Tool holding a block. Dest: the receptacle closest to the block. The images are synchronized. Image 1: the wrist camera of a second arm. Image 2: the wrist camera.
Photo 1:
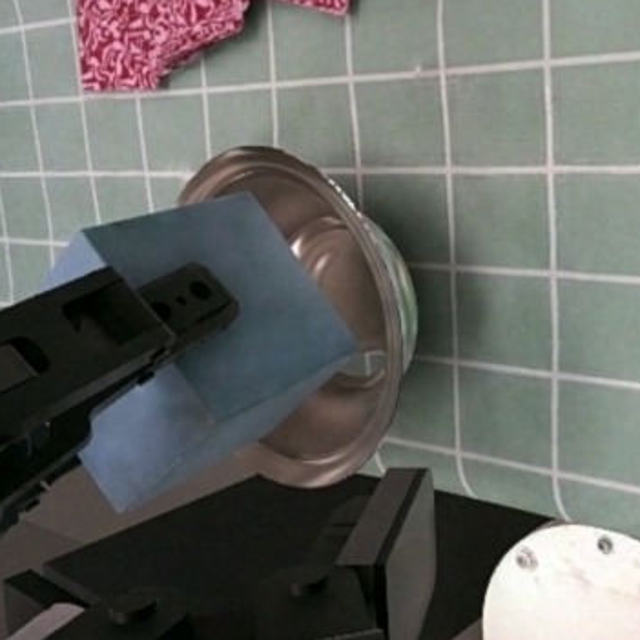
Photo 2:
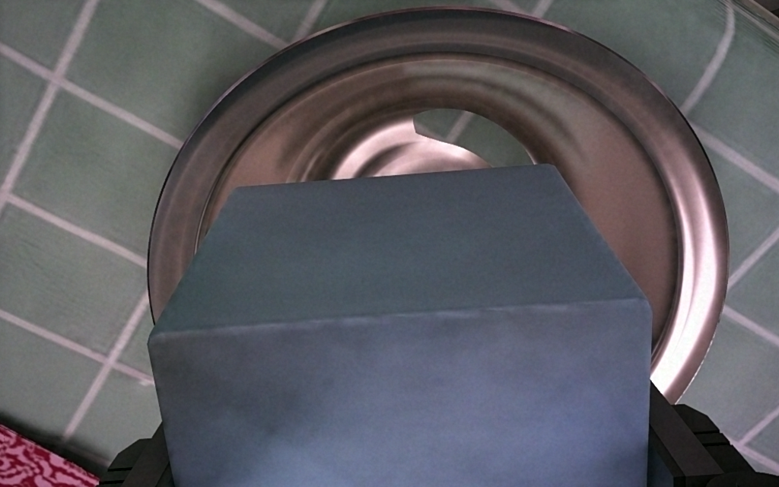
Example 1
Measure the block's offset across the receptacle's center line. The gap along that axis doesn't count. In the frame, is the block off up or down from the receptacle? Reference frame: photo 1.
up
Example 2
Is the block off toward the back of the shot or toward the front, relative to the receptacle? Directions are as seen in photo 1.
Toward the front
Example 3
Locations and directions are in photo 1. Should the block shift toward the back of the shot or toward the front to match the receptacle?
Toward the back
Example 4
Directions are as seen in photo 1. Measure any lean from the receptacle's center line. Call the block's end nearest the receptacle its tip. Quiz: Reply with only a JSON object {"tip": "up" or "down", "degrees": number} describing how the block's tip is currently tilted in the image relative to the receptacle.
{"tip": "up", "degrees": 6}
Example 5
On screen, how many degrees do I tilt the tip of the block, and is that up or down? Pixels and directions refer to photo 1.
6°, down
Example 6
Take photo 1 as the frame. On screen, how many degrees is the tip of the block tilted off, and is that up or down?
6°, up
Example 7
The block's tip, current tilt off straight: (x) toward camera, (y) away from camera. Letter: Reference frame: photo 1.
y
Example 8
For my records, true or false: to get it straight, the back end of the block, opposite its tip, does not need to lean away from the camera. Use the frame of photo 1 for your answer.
False
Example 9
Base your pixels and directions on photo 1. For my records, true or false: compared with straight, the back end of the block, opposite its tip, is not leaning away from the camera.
True
